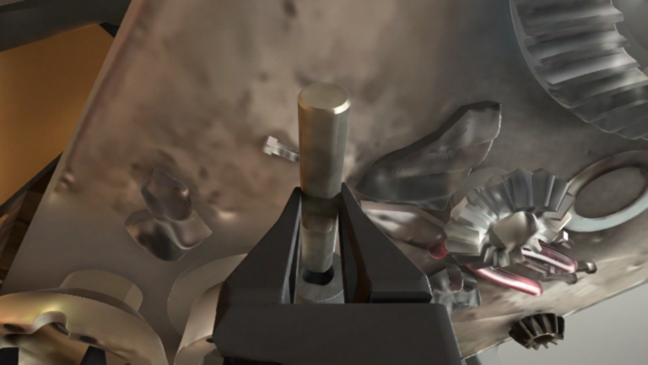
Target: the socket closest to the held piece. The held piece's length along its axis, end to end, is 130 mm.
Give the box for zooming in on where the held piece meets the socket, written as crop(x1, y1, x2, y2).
crop(240, 160, 390, 310)
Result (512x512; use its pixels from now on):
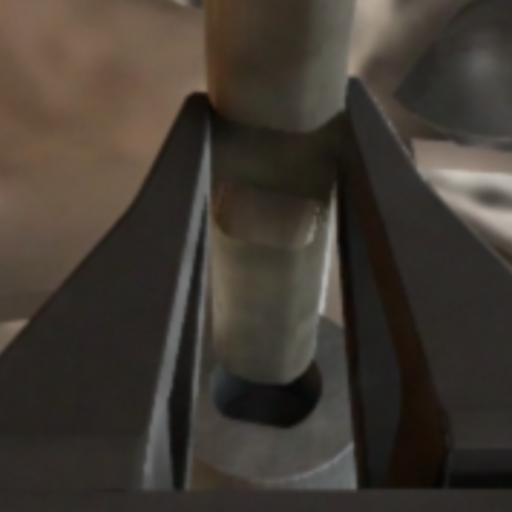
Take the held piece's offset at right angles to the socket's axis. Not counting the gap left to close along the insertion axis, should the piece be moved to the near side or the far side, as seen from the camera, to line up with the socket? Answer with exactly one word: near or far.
near
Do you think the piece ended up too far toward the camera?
No
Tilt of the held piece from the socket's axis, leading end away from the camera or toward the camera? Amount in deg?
away, 11.6 deg
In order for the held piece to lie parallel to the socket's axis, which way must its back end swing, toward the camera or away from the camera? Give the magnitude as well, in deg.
away, 11.6 deg
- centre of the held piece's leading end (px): (264, 343)
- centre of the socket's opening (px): (266, 383)
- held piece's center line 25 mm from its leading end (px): (267, 279)
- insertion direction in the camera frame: [-0.02, 0.79, 0.61]
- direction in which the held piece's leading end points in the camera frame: [-0.04, 0.65, 0.76]
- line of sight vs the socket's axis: 36.6 deg
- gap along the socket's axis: 10.3 mm
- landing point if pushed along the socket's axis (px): (264, 375)
